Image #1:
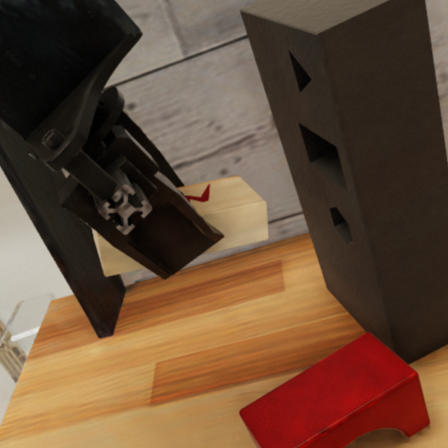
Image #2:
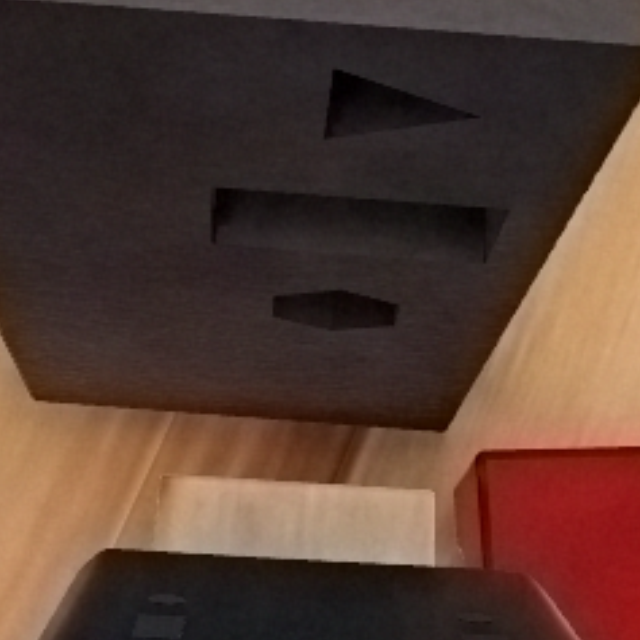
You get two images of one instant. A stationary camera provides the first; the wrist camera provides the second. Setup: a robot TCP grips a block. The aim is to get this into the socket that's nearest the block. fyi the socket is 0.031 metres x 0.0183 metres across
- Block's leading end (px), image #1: [254, 205]
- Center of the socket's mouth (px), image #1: [322, 156]
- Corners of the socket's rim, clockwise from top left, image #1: [298, 122], [336, 147], [348, 192], [310, 163]
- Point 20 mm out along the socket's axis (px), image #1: [273, 179]
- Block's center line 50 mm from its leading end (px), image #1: [123, 231]
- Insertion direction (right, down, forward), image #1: [0.89, -0.44, 0.07]
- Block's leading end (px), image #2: [294, 508]
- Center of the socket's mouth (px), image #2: [353, 227]
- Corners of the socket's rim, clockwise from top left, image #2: [209, 186], [510, 209], [484, 264], [211, 243]
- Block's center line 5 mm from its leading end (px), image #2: [291, 552]
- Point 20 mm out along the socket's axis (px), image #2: [343, 408]
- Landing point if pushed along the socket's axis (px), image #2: [311, 249]
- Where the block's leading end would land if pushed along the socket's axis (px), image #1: [322, 172]

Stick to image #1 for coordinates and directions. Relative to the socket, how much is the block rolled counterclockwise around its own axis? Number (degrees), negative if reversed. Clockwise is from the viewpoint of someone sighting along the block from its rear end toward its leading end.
+1

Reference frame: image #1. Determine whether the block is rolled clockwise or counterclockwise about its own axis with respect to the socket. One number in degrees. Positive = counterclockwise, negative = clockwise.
+1

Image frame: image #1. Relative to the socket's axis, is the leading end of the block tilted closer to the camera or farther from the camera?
Farther

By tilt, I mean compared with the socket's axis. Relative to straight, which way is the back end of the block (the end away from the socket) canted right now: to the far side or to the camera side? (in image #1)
Camera side

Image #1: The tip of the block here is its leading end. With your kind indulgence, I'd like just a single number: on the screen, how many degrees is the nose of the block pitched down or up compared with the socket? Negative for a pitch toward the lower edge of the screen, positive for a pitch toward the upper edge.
-14°

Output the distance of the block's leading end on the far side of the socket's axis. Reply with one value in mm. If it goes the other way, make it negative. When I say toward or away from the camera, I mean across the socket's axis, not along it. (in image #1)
+8

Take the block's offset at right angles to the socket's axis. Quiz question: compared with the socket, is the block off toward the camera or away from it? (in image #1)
Away from it

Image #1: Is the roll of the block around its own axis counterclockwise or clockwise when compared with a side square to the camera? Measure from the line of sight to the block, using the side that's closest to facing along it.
Clockwise

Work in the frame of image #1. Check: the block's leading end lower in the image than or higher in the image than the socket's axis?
Lower

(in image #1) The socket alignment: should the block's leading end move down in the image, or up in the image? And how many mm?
Up, 5 mm

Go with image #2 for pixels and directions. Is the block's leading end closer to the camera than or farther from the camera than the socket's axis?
Farther

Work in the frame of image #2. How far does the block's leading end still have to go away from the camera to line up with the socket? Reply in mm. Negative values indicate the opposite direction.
-8
